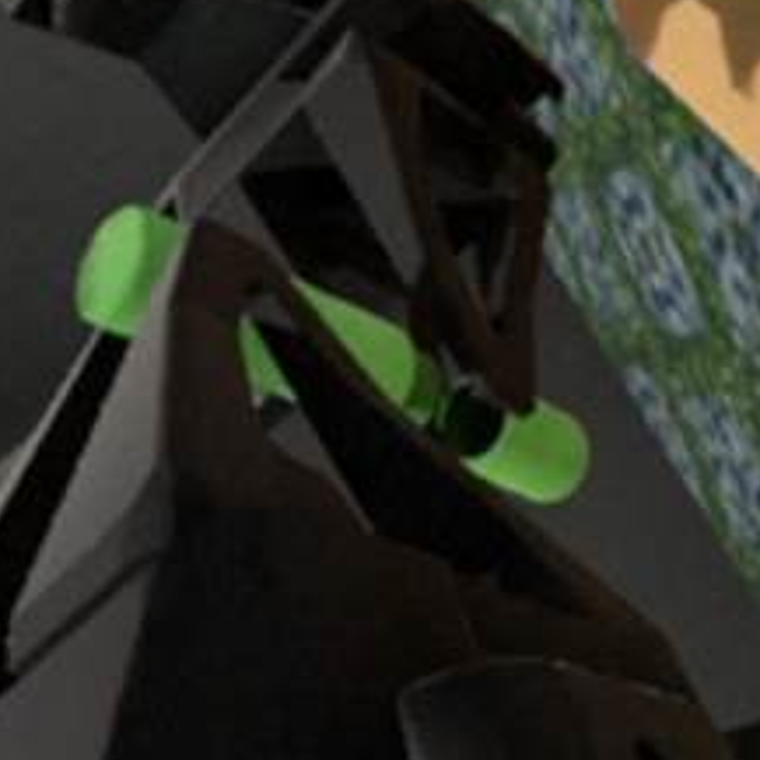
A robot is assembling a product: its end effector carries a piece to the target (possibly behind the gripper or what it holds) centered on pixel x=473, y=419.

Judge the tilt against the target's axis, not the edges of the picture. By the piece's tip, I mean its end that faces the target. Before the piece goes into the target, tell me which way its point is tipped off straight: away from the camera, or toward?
Away
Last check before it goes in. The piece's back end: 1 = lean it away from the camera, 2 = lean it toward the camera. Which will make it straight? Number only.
1
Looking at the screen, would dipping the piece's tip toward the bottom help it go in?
Yes
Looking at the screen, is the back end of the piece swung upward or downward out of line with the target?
downward
